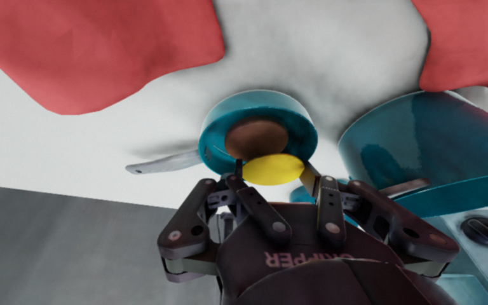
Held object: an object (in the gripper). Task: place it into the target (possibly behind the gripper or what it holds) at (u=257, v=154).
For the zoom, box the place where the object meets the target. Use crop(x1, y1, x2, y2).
crop(90, 10, 340, 260)
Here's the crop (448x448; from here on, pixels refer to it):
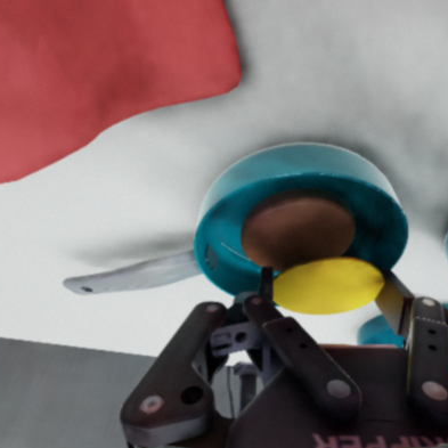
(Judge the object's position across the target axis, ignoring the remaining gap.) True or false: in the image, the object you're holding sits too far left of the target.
False
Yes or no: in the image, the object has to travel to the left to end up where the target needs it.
Yes
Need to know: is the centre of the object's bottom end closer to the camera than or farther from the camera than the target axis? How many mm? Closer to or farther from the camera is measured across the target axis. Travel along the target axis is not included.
farther, 22 mm
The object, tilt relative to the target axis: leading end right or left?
right
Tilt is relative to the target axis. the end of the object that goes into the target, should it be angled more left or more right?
left
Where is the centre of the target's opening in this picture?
(299, 258)
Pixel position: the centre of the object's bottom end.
(325, 288)
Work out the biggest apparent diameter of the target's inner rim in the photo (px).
209 px
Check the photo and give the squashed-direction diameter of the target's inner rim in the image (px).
127 px
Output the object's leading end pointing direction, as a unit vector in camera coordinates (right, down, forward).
[0.00, -0.81, 0.58]
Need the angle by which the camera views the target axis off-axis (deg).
54.3°
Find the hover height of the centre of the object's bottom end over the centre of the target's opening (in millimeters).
8 mm
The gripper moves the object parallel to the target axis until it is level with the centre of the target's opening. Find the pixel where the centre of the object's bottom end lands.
(323, 276)
